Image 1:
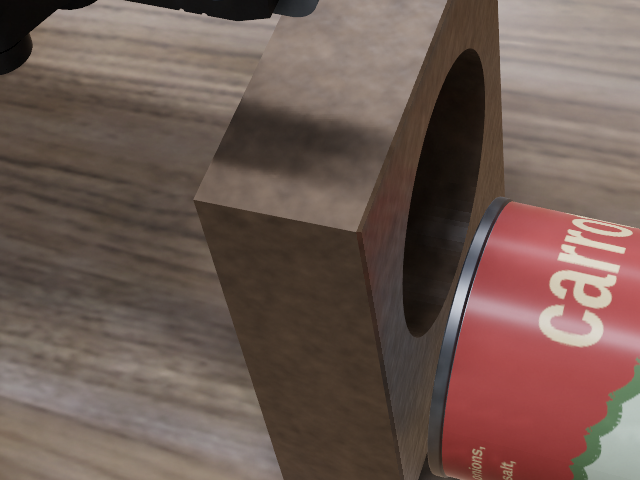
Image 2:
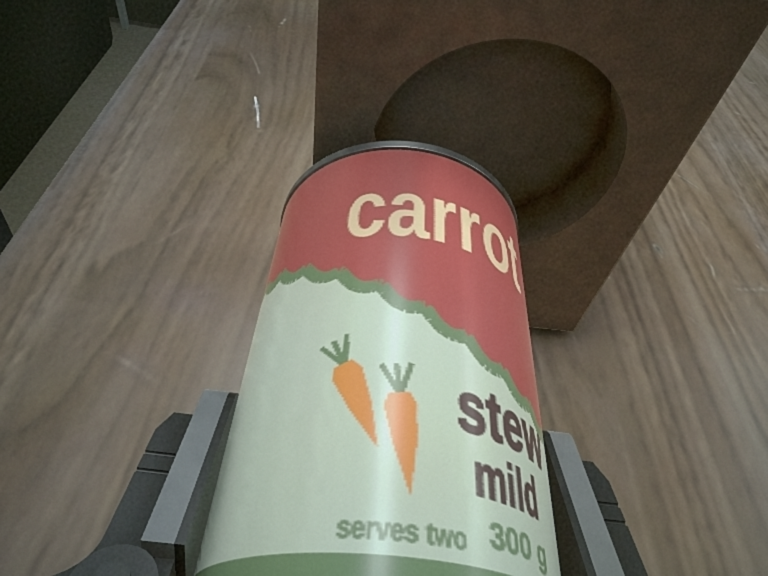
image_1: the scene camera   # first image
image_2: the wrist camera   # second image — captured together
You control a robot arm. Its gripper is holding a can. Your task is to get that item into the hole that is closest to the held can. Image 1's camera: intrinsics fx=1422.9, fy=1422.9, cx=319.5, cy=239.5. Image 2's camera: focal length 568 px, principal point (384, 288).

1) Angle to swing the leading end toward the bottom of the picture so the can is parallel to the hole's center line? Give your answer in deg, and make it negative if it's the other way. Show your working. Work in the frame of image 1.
Leading end at (468, 335)
30 mm back along its center line: (596, 366)
If it were straight, that would be at (597, 363)
The difference has a component of 3.4 px toward the bottom of the picture
At about 4.42 px/mm, that's 3.4 / 4.42 = 0.8 mm
Its rear end leans asin(0.8 / 30) = 2° that way, so its leading end points toward the top of the picture
Final answer: 2

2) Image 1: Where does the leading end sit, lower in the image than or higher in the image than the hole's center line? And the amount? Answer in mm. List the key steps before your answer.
Leading end at (468, 335), hole at (446, 194)
Gap along the axis ≈ 10.5 mm
Pushed straight in, it lands at (425, 325)
Its miss has a component of 133.3 px toward the bottom of the picture
Scale that way ≈ 4.3 px/mm
Offset = 133.3 / 4.3 = 31.0 mm
Final answer: 31.0 mm lower

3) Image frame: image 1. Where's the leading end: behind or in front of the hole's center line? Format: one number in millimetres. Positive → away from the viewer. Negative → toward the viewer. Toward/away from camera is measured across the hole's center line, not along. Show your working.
Image 1: leading end at (468, 335), hole at (446, 194)
Image 2: leading end at (398, 237), hole at (494, 162)
Let g be the gap along the axis, d the offset away from image 1's camera, and s the offset downward in image 1
s ≈ 31.0 mm
In image 1 it looks 11.2 mm out along the axis: 0.98 g + 0.21 d - 0.01 s = 11.2
In image 2 it looks 15.8 mm out along the axis: 0.6 g + 0.78 d + 0.17 s = 15.8
Solving: g = 10.6 mm, d = 5.3 mm
Final answer: 5.3

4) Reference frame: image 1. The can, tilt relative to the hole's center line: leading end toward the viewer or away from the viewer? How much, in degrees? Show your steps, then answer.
If it were straight, the can would be seen about 80° from end-on
It's seen about 81° from end-on
Its rear end leans 81 - 80 = 1° away from the viewer, so its leading end points toward the viewer
Final answer: 1° toward
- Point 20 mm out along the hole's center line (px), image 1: (531, 210)
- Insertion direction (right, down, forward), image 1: [-0.94, -0.19, 0.29]
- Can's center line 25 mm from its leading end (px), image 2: (394, 306)
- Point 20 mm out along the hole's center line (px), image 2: (501, 211)
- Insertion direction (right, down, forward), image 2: [0.04, -0.75, 0.66]
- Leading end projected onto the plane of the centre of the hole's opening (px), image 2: (399, 212)

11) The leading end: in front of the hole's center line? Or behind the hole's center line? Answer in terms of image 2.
Behind

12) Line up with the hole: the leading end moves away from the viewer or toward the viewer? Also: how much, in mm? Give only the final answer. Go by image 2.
15.9 mm toward

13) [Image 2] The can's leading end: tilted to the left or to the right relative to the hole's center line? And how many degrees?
1° right

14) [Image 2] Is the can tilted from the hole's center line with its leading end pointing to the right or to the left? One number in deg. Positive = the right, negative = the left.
1
